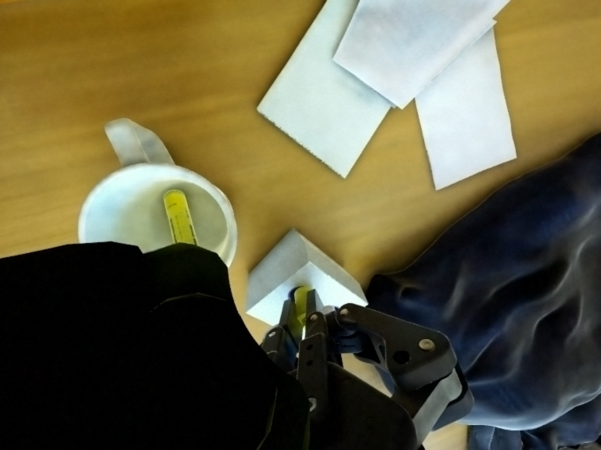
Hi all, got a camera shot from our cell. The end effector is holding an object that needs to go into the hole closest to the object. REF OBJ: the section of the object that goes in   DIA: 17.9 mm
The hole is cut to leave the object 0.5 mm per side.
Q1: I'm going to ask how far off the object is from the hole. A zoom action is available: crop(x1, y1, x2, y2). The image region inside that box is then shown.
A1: crop(240, 250, 340, 350)
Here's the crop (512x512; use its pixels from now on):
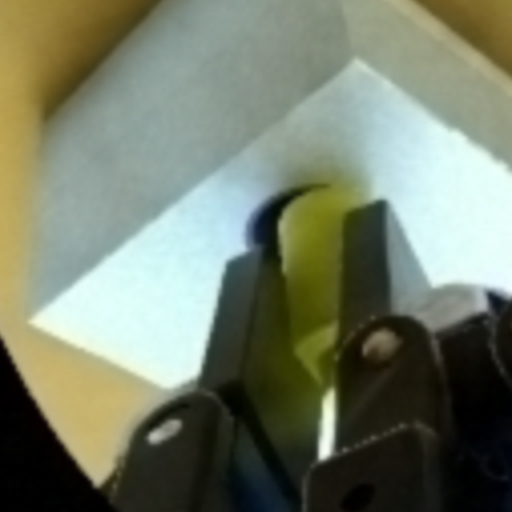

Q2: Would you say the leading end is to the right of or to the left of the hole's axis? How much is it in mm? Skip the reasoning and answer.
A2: 3 mm right

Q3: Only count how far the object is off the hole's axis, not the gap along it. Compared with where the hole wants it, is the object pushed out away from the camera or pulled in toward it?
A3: Pulled in

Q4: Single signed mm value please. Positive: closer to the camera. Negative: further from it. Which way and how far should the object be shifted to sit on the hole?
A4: -5
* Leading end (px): (327, 220)
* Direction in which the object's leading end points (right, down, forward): [-0.12, -0.53, 0.84]
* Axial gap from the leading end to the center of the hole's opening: 3 mm
